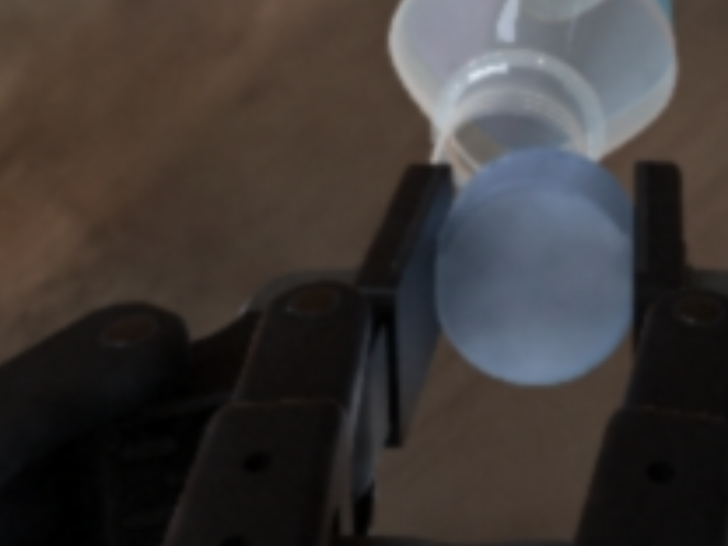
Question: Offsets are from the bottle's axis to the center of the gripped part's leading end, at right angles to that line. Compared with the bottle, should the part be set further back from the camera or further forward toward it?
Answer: Further forward

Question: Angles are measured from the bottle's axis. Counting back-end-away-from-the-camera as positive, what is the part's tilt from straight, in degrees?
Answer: -14 degrees

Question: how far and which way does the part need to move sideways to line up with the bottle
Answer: 7.4 mm left

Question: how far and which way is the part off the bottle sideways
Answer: 7.4 mm right

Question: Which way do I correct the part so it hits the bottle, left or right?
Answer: left
